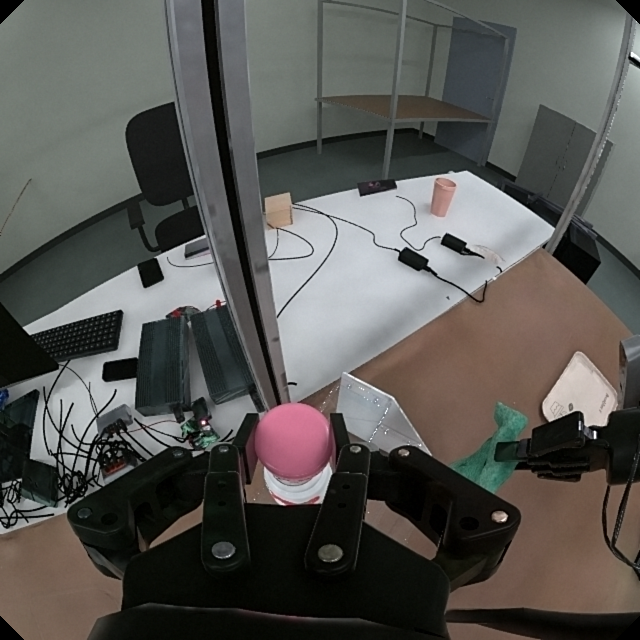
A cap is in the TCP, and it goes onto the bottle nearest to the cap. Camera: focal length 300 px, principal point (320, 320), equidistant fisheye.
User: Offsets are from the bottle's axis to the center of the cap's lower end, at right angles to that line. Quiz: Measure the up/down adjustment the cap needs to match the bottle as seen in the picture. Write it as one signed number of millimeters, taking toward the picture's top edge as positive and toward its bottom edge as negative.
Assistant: +1.6 mm
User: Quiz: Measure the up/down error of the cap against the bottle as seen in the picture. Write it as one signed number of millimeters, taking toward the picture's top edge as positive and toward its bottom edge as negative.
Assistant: -1.6 mm
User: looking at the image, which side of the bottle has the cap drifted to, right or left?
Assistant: right
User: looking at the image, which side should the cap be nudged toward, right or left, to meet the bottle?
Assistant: left
